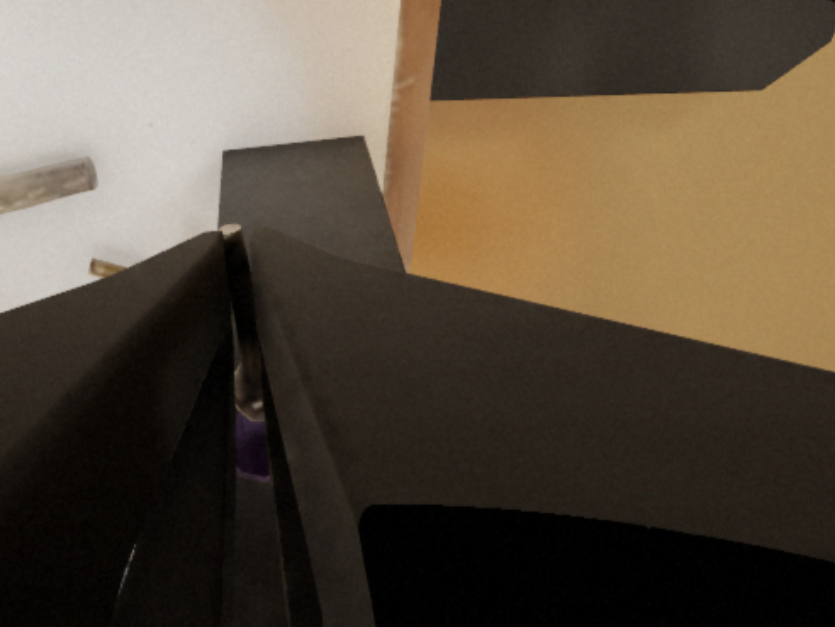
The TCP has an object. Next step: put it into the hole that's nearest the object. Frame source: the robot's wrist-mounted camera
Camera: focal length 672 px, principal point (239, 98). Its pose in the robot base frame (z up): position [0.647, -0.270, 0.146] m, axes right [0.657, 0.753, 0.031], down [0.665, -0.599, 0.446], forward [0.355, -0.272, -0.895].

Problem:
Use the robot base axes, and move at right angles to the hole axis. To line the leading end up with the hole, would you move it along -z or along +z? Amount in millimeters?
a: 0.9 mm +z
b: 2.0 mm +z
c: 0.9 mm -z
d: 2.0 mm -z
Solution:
d
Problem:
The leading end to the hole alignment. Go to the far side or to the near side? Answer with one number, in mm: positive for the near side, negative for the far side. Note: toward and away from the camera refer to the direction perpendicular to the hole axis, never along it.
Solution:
-2.0
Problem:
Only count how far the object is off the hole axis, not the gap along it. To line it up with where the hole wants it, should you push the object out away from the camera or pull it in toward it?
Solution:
Push out
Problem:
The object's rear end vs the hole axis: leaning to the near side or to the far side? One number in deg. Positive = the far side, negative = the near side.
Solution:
15
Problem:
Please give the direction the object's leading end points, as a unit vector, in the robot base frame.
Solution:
[0.82, -0.51, 0.25]
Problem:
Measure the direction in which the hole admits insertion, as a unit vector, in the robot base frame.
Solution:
[0.84, -0.55, 0.00]
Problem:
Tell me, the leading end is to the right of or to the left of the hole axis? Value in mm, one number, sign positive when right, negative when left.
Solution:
0.1
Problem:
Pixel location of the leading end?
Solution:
(259, 412)
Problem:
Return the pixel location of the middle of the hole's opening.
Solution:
(264, 441)
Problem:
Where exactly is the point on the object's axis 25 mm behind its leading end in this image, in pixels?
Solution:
(227, 240)
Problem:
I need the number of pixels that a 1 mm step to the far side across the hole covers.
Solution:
6.3
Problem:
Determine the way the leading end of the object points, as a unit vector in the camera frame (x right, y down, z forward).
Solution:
[0.17, 0.96, 0.20]
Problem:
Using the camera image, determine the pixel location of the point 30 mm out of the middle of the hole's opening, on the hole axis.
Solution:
(235, 279)
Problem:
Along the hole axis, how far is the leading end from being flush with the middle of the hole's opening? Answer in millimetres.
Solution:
8.5 mm
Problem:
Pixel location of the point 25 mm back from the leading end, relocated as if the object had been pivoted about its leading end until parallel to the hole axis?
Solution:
(233, 267)
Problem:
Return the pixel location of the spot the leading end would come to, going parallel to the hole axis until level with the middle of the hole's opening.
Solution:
(267, 453)
